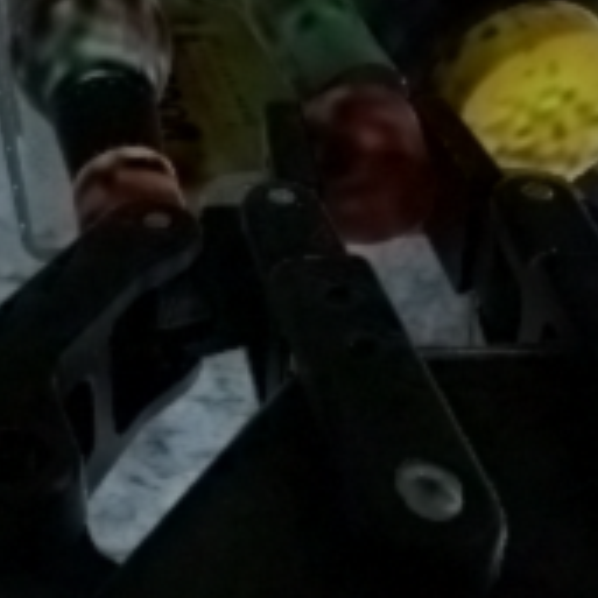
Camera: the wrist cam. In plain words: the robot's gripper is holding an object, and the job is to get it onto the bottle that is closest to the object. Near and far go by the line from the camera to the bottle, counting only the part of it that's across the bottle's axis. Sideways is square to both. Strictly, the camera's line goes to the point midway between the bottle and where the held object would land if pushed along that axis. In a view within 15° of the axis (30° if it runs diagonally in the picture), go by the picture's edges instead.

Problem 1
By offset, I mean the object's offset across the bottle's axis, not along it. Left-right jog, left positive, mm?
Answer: -4 mm

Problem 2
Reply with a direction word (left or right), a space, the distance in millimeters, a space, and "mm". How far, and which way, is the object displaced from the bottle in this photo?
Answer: left 4 mm

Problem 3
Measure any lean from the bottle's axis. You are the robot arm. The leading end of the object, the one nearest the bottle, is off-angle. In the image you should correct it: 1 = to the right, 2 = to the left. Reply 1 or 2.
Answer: 2

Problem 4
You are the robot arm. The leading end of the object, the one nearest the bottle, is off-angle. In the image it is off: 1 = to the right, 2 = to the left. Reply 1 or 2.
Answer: 1

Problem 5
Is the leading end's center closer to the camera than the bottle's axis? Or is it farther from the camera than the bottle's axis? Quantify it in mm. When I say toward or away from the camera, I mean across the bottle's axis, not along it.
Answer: 3 mm closer
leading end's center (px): (353, 133)
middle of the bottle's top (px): (359, 106)
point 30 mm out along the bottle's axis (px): (423, 205)
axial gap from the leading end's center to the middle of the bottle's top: 9 mm
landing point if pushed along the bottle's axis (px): (337, 107)
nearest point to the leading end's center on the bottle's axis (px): (376, 132)
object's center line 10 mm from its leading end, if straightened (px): (373, 166)
